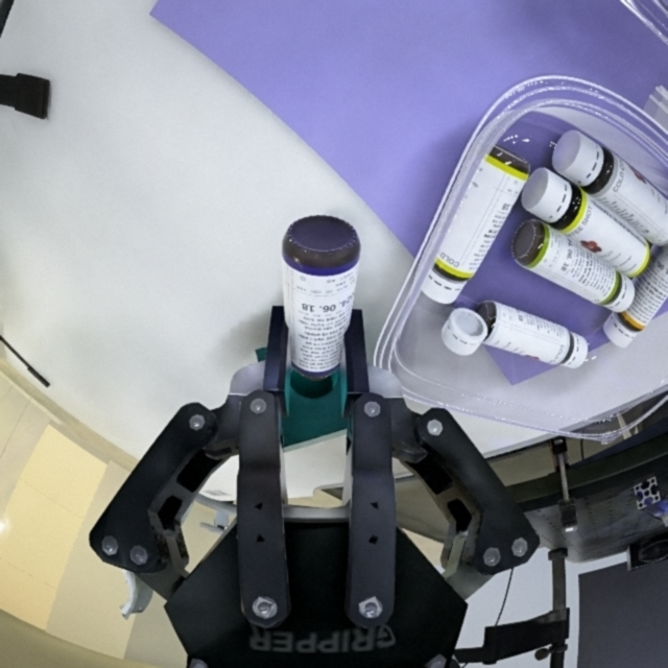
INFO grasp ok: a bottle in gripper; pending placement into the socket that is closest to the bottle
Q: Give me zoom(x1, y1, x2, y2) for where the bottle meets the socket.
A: zoom(140, 150, 460, 470)
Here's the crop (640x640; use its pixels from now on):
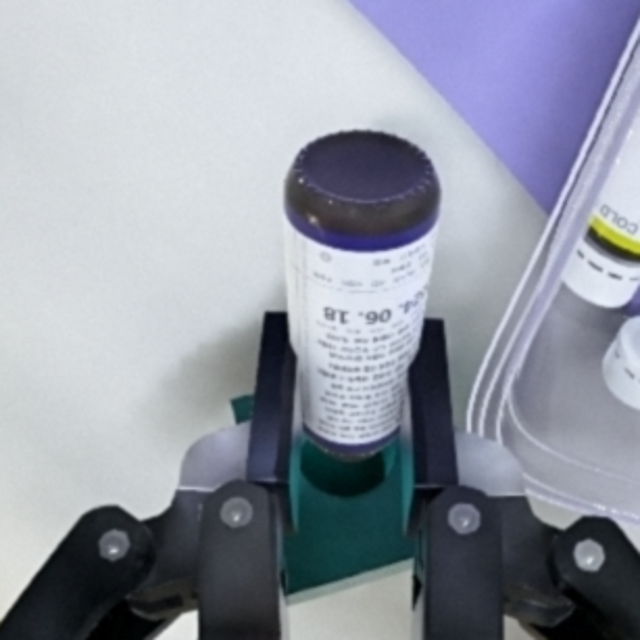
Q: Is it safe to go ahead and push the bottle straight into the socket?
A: Not yet. Swing the bottle's tail end 5 deg to the right and 15 deg nearer to the camera, pivoting on its leading end. Shift the bottle 2 mm further from the camera. Then push it straight in.
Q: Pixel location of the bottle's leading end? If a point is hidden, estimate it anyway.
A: [350, 431]
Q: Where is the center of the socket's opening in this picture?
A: [344, 447]
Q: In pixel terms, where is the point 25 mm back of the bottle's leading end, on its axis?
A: [353, 360]
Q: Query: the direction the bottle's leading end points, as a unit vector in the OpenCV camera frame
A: [-0.07, 0.63, 0.77]
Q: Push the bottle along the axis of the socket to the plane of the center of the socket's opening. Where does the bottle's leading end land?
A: [344, 454]
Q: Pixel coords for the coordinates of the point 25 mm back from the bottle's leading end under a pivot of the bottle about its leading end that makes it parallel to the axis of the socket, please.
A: [359, 390]
